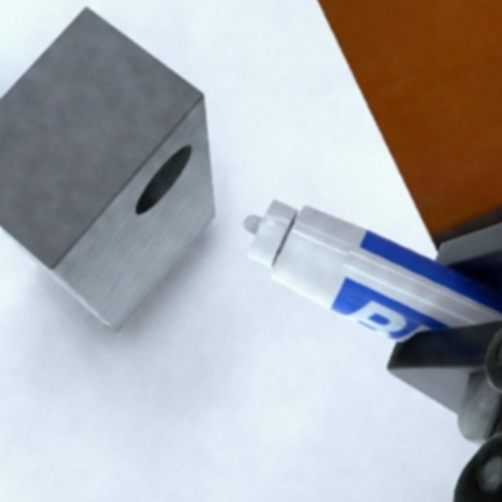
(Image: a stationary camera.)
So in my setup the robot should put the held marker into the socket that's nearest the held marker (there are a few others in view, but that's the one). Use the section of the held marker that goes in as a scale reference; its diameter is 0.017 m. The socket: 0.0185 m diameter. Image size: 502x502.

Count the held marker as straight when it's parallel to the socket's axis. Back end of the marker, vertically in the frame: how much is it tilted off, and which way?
13°, up
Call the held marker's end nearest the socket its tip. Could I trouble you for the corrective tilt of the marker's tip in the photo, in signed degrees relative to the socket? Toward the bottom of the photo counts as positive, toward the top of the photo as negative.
-13°
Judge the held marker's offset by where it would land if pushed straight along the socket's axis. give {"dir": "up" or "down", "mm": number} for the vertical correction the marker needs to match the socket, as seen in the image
{"dir": "down", "mm": 4}
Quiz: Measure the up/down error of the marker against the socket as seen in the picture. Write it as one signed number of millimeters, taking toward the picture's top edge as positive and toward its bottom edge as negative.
+4 mm
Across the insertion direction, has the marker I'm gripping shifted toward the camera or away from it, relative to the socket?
It has shifted toward the camera.
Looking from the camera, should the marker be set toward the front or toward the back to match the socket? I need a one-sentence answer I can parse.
It should be set toward the back.
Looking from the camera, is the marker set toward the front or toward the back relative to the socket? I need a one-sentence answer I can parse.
It is set toward the front.
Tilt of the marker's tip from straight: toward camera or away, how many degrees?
Toward, 2°
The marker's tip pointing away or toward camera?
toward
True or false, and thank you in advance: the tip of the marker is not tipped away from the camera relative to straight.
True
